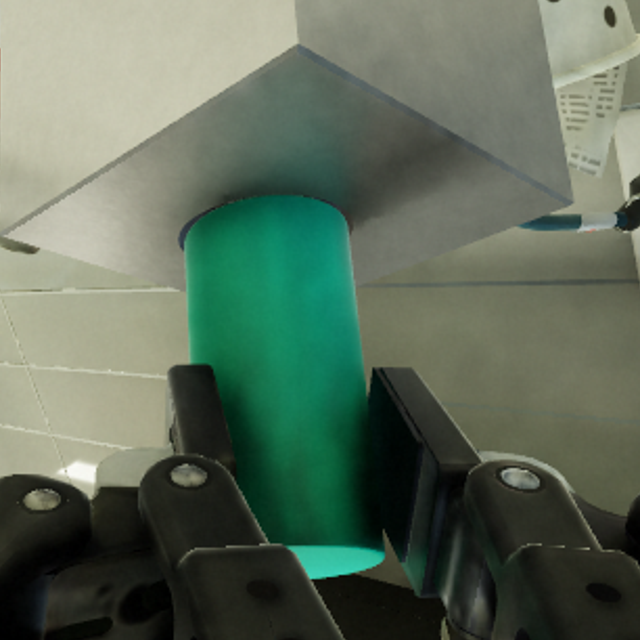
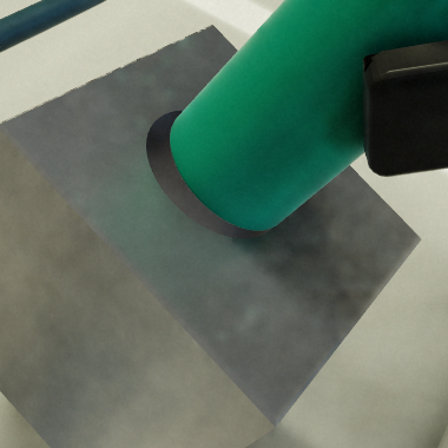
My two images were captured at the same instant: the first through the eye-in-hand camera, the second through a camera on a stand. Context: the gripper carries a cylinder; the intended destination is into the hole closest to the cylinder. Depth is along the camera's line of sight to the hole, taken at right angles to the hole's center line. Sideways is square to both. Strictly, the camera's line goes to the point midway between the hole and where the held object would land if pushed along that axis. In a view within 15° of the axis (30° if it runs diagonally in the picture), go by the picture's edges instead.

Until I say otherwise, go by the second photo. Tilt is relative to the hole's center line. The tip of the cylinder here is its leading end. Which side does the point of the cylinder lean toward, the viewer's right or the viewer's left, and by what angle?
The viewer's left, 4°

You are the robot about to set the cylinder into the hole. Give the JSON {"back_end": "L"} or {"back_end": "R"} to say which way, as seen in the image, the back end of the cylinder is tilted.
{"back_end": "R"}

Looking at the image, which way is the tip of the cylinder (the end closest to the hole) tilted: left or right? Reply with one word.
left

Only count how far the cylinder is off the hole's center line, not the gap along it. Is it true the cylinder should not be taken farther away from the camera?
Yes

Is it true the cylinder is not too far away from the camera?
No

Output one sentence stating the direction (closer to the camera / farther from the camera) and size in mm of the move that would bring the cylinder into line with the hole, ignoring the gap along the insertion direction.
Move it 2 mm closer to the camera.

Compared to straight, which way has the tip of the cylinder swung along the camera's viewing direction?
Toward the camera

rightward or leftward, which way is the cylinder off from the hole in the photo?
rightward

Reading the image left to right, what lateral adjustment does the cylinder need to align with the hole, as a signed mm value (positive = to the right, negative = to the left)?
-2 mm
